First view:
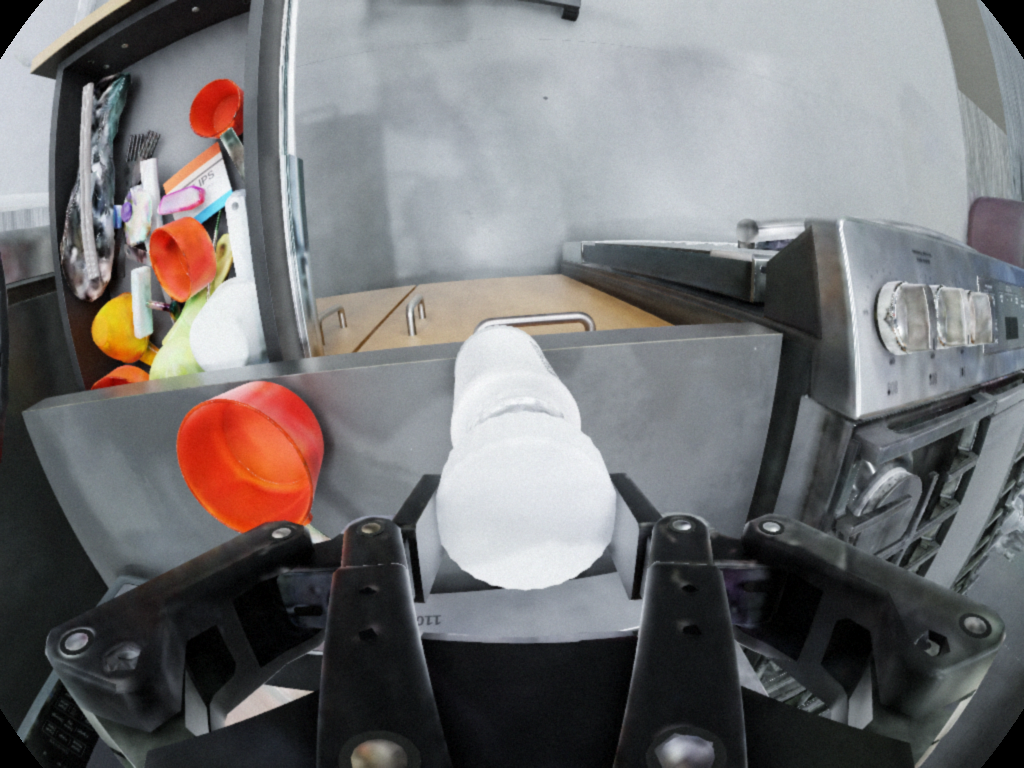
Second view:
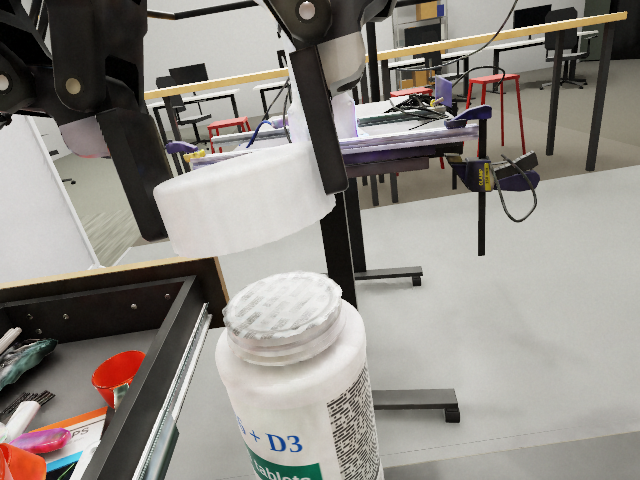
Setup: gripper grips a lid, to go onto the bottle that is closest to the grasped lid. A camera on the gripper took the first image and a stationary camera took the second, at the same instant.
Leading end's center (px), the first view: (524, 489)
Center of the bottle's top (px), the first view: (521, 450)
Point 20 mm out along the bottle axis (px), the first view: (529, 479)
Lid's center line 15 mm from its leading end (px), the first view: (526, 515)
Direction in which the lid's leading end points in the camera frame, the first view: [0.00, -0.25, 0.97]
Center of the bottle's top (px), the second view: (281, 299)
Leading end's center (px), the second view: (256, 222)
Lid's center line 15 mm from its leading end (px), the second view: (241, 176)
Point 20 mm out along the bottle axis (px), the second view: (269, 246)
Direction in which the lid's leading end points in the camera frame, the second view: [0.25, 0.92, 0.31]
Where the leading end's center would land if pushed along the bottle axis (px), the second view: (274, 297)
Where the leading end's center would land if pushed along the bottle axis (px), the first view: (514, 446)

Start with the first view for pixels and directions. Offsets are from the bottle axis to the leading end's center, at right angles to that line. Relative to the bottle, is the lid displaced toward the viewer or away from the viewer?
Toward the viewer

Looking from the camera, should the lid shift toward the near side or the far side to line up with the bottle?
Far side

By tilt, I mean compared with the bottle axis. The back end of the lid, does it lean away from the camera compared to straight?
No

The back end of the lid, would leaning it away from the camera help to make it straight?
Yes

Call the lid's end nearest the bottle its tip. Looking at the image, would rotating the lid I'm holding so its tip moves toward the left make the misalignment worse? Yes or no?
No
